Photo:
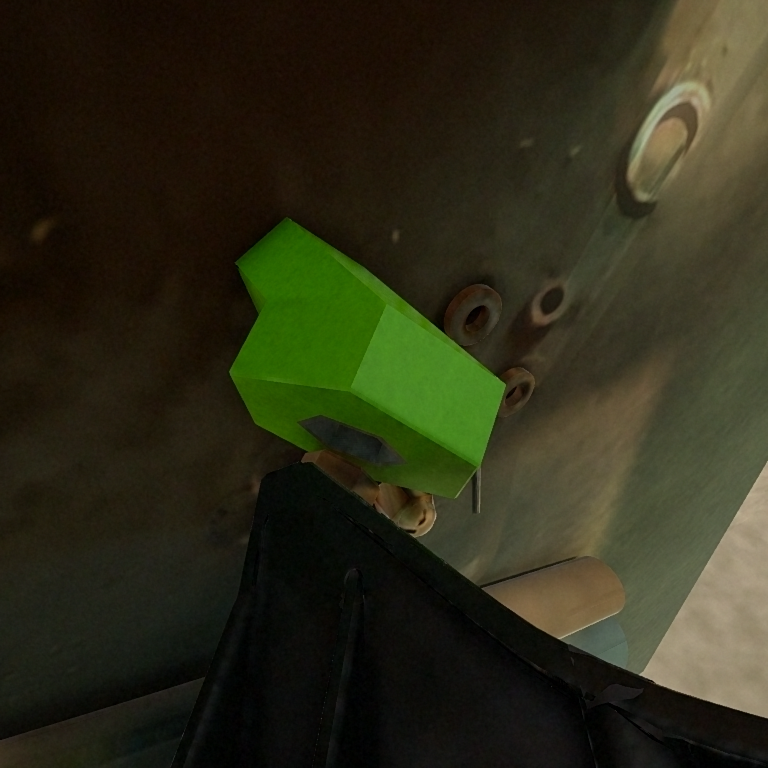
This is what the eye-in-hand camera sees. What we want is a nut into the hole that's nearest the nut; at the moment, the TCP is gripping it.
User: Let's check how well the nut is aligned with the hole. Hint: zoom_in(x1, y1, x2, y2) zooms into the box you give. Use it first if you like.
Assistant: zoom_in(250, 360, 420, 530)
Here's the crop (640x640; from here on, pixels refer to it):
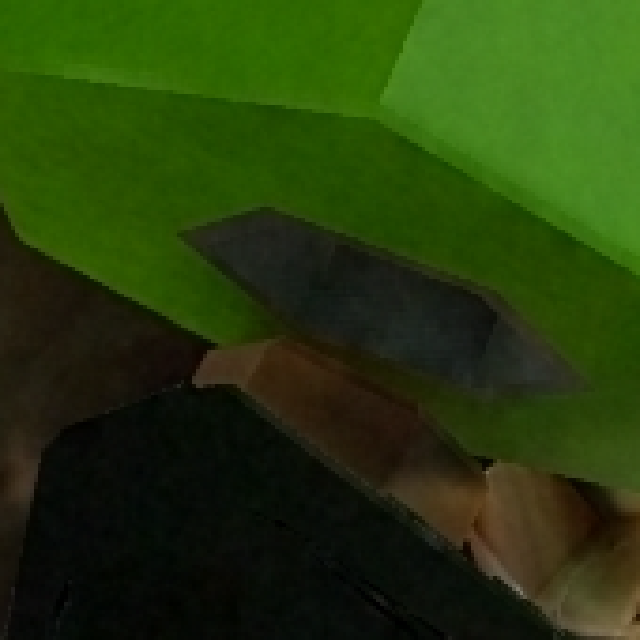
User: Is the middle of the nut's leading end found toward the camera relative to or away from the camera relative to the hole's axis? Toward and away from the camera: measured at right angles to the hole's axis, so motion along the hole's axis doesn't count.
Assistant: away
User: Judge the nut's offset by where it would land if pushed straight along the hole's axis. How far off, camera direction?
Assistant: 12.8 mm too far from the camera.
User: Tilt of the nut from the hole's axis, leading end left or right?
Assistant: right
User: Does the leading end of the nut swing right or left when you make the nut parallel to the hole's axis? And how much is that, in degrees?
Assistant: left, 5 degrees
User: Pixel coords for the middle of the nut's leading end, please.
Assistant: (355, 403)
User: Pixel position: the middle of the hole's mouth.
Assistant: (383, 311)
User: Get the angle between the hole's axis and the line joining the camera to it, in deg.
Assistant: 75 degrees
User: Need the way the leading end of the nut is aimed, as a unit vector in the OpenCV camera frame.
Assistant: [0.43, -0.82, 0.38]
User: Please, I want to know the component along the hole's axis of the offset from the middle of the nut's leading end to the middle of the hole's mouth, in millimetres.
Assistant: 2.5 mm
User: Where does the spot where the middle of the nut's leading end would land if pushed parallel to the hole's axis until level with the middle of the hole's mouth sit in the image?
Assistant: (371, 366)
